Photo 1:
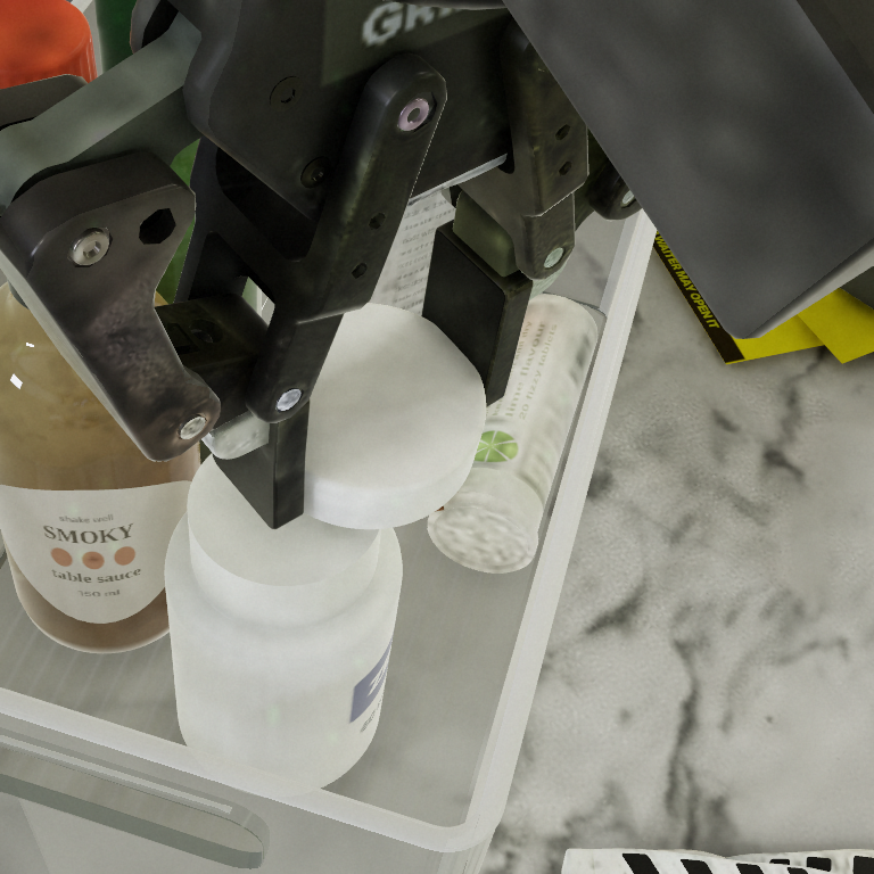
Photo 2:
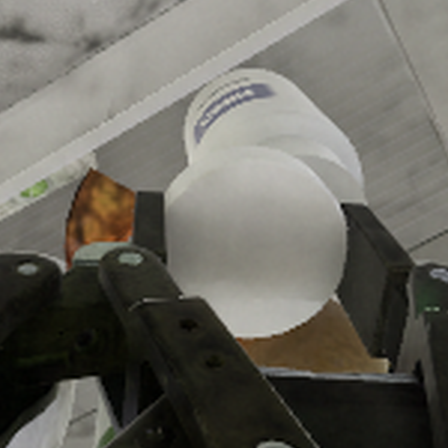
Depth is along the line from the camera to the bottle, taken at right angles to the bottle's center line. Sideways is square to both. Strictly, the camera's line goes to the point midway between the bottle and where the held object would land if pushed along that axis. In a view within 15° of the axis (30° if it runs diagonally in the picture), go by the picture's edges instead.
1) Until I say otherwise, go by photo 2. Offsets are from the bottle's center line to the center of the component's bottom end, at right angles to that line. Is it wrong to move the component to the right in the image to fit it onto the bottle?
No
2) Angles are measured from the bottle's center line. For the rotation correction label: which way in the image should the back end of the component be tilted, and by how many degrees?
Left, 1.8°
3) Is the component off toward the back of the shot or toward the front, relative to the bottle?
Toward the front
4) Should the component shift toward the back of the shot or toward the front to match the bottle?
Toward the back
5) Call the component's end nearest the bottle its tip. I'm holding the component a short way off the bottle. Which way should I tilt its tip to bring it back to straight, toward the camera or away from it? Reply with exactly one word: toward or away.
toward
